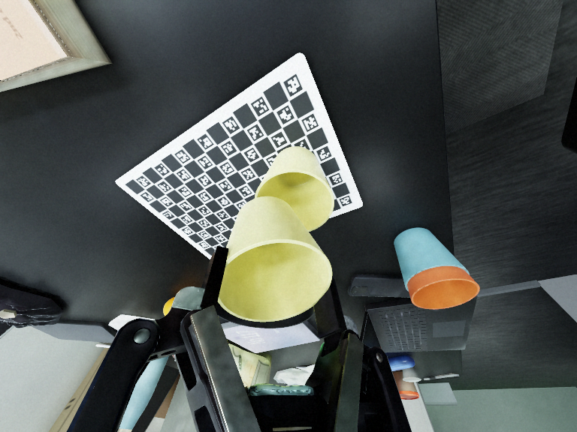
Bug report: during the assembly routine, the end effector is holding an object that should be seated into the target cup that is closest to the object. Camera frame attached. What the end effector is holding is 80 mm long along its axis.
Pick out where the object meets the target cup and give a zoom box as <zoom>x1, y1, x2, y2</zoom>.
<zoom>190, 130, 420, 360</zoom>
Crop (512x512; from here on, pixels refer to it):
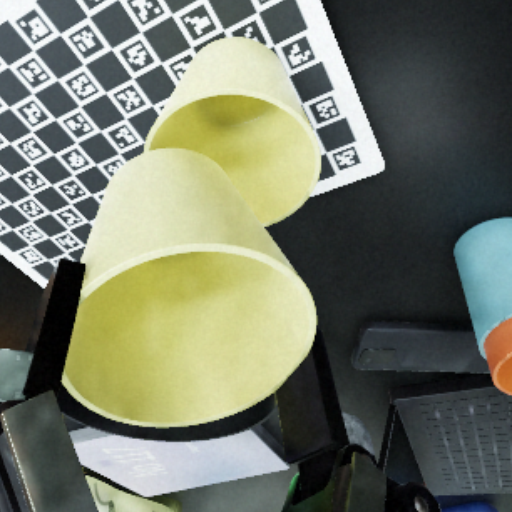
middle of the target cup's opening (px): (231, 169)
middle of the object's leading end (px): (169, 204)
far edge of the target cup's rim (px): (220, 227)
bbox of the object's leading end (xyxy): [103, 146, 232, 254]
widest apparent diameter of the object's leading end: 129 px
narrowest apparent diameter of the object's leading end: 107 px
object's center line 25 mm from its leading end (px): (174, 237)
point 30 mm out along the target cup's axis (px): (228, 216)
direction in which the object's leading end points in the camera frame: [-0.17, -0.51, 0.84]
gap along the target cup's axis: 8.9 mm
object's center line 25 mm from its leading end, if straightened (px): (161, 245)
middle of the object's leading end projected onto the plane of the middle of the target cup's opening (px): (172, 191)
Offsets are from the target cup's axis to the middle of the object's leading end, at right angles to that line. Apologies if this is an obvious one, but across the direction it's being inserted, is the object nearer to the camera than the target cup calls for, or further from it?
further
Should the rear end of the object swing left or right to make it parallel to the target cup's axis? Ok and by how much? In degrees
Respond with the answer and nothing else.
12° left
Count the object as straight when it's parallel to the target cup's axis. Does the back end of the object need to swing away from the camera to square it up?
Yes
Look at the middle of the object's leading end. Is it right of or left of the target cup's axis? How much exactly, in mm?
24.9 mm left
